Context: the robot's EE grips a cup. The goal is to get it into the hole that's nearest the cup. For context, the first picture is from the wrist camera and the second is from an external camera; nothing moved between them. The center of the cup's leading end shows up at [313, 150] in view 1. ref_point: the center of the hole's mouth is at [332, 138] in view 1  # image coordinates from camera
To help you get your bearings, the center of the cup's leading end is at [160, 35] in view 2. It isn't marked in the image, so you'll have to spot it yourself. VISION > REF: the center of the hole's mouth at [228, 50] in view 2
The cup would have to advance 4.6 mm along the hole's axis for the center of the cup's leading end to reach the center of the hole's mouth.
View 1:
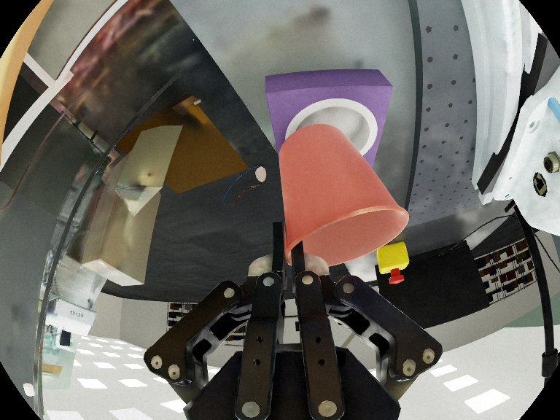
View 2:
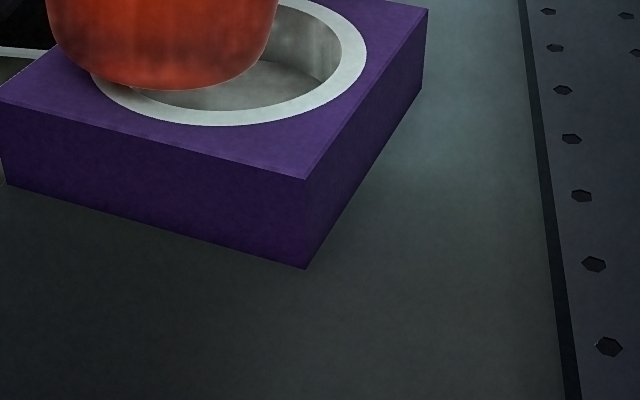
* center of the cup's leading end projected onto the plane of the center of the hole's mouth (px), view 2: [162, 50]

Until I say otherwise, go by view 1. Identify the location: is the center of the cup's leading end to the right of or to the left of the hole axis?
left
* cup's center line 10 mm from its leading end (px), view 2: [162, 2]
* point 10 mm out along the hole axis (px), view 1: [335, 146]
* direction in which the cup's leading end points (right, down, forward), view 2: [-0.15, 0.76, 0.63]

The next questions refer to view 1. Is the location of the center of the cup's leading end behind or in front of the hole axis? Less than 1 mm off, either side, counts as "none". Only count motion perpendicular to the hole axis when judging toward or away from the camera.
behind

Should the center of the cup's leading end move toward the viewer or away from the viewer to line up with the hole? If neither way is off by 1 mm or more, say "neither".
toward
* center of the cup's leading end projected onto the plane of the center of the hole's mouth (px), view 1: [312, 146]

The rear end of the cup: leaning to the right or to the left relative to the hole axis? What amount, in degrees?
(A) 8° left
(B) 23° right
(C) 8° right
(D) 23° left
C

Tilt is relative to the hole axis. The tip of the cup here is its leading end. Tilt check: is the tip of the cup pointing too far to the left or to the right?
left
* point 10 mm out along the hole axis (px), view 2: [226, 16]
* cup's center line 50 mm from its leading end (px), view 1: [333, 200]
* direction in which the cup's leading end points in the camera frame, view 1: [-0.19, -0.83, 0.52]

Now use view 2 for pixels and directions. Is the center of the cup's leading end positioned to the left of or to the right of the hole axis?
left

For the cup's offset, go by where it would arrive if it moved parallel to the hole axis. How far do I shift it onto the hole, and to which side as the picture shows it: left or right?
18.0 mm to the right
